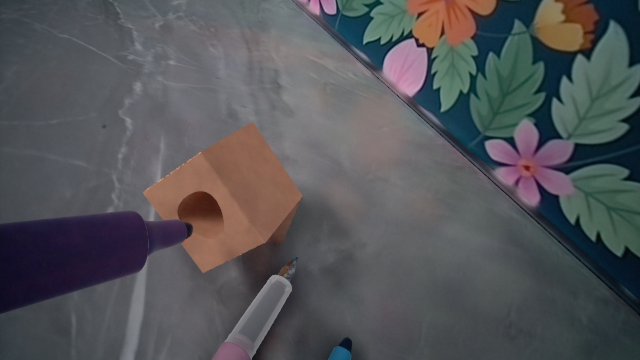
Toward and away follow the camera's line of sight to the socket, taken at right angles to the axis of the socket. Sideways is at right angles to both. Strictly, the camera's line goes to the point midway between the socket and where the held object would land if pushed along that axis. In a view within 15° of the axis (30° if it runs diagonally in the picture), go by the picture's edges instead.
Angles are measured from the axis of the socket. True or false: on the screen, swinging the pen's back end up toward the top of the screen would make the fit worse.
True

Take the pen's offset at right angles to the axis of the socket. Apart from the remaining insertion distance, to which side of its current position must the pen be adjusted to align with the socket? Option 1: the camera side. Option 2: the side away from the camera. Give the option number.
2
